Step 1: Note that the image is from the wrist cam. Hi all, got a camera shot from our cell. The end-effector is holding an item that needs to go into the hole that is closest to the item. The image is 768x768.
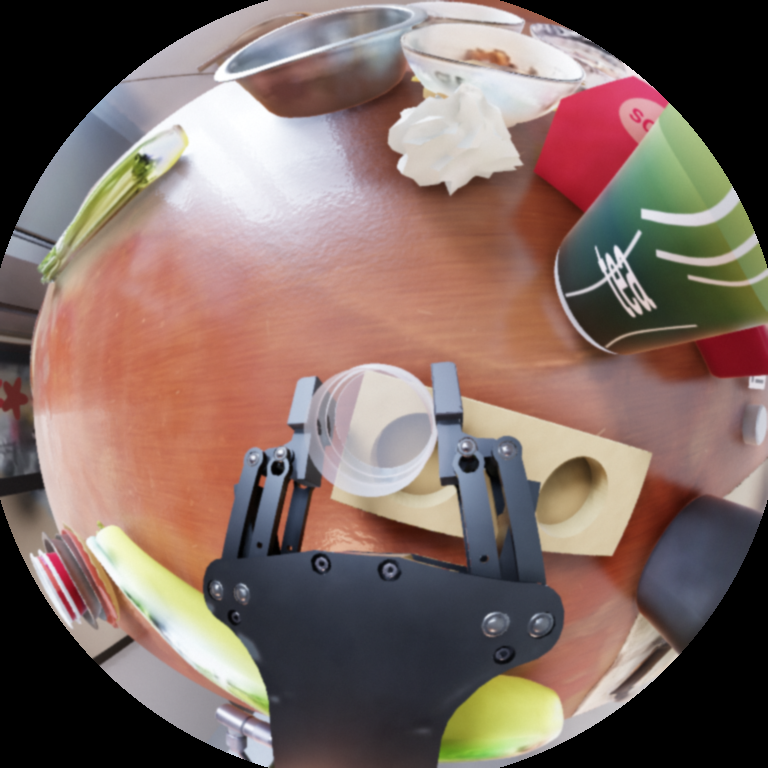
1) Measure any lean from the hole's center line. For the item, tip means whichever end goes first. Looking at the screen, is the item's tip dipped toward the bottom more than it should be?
No

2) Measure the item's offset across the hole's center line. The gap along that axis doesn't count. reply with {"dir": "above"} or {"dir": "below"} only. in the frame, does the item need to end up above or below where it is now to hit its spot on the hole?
{"dir": "below"}

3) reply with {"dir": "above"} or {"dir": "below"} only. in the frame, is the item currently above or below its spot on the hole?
{"dir": "above"}

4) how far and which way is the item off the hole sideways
12.5 mm left

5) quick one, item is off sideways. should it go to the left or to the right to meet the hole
to the right

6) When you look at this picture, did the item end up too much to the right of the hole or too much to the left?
left

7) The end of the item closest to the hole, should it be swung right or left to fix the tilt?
It should be swung left.

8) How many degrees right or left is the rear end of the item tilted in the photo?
3° left.

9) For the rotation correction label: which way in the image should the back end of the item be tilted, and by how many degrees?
Right, 3°
